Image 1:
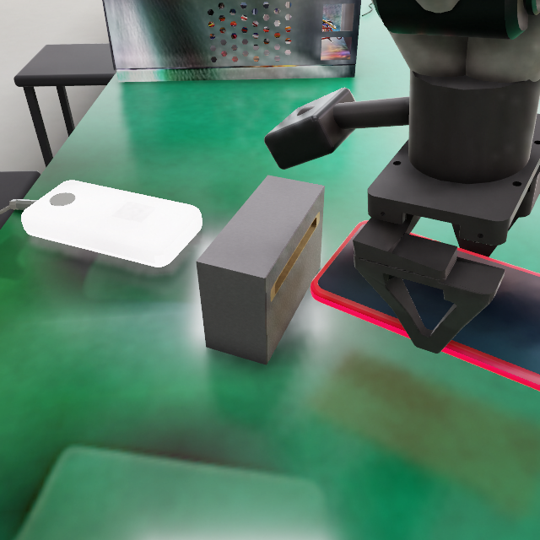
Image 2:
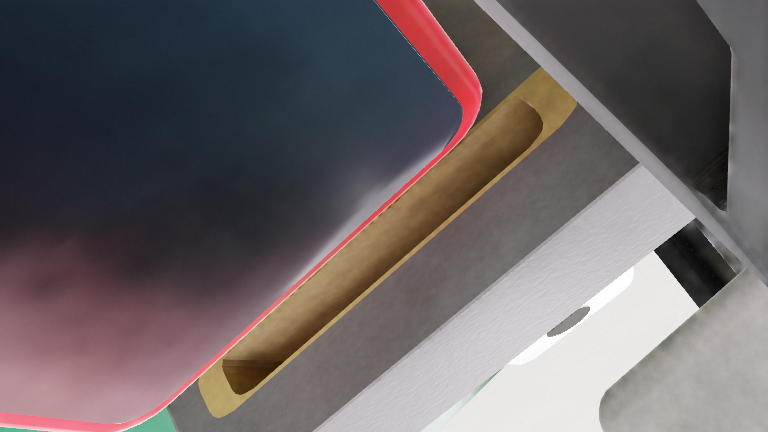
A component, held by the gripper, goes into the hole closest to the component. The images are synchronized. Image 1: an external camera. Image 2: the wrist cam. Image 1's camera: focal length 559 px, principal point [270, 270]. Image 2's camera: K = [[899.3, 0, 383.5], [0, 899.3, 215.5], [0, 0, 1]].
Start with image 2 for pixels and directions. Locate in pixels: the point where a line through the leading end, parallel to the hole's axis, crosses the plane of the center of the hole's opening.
[384, 280]
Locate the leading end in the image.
[298, 264]
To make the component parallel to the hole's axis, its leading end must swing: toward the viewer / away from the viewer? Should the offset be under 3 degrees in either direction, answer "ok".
toward
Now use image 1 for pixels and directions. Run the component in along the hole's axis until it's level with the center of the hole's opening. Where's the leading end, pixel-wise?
[297, 245]
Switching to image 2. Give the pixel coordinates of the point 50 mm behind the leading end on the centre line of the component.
[92, 165]
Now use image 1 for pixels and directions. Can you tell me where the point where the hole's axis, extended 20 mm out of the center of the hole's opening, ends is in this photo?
[325, 258]
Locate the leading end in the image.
[335, 254]
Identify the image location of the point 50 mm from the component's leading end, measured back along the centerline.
[405, 279]
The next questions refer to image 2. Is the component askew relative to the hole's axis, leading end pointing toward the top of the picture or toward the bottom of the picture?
down
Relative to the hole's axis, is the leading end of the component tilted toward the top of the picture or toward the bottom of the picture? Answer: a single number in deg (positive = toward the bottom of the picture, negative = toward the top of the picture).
8.1
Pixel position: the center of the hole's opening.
[369, 256]
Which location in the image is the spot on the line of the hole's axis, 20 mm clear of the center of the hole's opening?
[307, 242]
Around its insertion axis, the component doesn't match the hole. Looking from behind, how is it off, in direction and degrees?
Counter-clockwise by 5.5°
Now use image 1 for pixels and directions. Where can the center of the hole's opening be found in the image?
[297, 252]
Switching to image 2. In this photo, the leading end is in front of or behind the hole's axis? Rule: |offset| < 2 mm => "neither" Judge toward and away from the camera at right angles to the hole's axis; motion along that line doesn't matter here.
in front
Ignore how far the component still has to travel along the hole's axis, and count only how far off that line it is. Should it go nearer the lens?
No
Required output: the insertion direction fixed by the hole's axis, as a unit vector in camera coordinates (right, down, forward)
[0.53, 0.16, 0.84]
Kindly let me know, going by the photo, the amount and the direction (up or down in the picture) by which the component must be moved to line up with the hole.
Up, 4 mm
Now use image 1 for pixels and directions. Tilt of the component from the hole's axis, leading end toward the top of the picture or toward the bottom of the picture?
up
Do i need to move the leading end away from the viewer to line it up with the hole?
yes
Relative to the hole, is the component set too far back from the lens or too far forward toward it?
Too far forward toward the lens, 4 mm.
